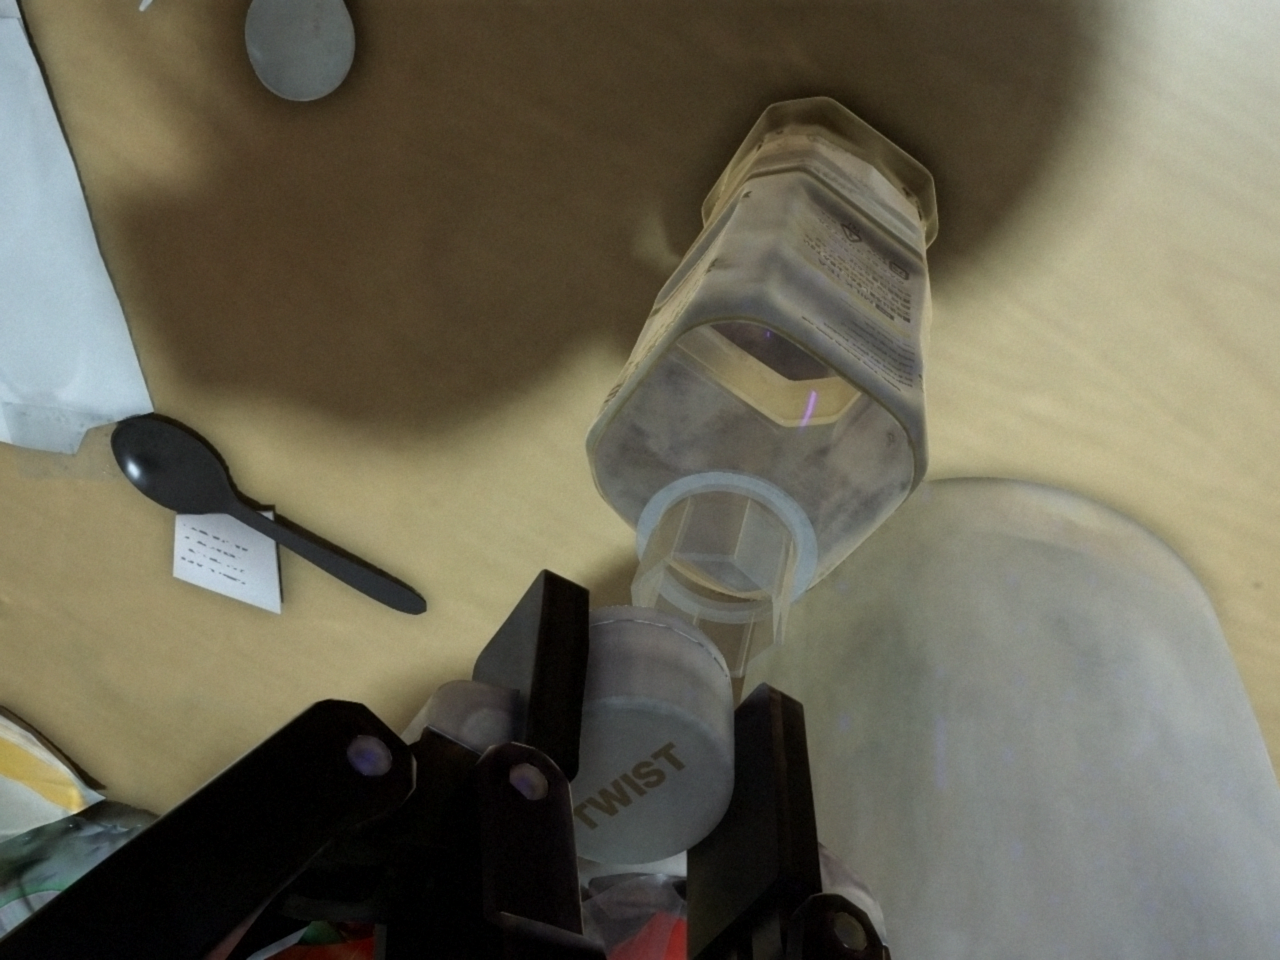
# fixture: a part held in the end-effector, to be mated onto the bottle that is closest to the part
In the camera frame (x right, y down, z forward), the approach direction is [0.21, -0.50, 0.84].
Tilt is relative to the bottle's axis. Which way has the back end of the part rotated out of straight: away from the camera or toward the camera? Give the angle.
Toward the camera, 6°
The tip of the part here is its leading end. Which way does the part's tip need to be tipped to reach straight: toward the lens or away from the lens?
Toward the lens, by 6°.
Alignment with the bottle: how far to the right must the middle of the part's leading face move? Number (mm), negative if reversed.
8.6
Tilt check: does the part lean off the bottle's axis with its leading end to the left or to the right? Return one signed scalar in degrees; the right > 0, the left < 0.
-12
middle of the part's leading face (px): x=625, y=693
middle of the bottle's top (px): x=706, y=616
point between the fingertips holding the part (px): x=641, y=675
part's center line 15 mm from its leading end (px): x=626, y=758
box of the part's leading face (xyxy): [519, 605, 730, 774]
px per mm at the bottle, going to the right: 6.1
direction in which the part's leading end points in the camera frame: [-0.02, -0.46, 0.89]
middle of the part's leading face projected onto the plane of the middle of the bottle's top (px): x=655, y=606
